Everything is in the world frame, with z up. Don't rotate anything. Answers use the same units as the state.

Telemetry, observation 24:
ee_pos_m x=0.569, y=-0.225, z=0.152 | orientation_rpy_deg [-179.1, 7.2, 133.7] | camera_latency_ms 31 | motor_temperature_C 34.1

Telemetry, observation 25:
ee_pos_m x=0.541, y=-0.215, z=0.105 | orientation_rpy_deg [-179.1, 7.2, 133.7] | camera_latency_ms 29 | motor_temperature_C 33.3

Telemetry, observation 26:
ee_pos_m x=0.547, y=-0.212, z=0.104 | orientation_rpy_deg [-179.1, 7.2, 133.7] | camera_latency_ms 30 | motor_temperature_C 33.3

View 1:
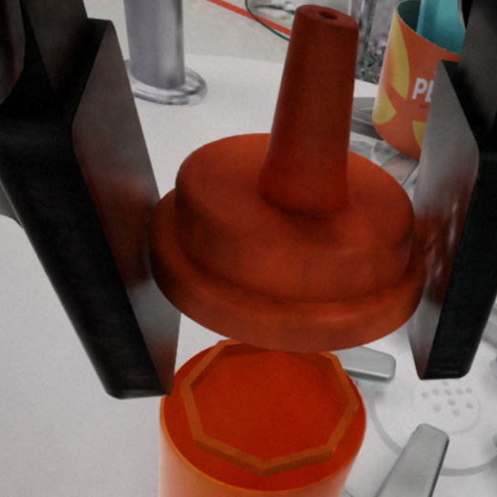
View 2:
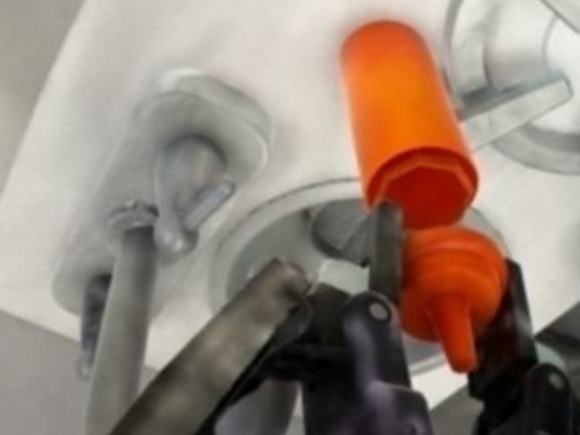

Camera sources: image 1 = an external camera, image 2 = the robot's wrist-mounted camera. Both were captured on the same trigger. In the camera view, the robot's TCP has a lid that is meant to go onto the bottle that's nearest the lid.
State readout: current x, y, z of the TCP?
x=0.547, y=-0.212, z=0.104

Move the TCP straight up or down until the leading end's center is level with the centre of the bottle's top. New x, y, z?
x=0.547, y=-0.212, z=0.074
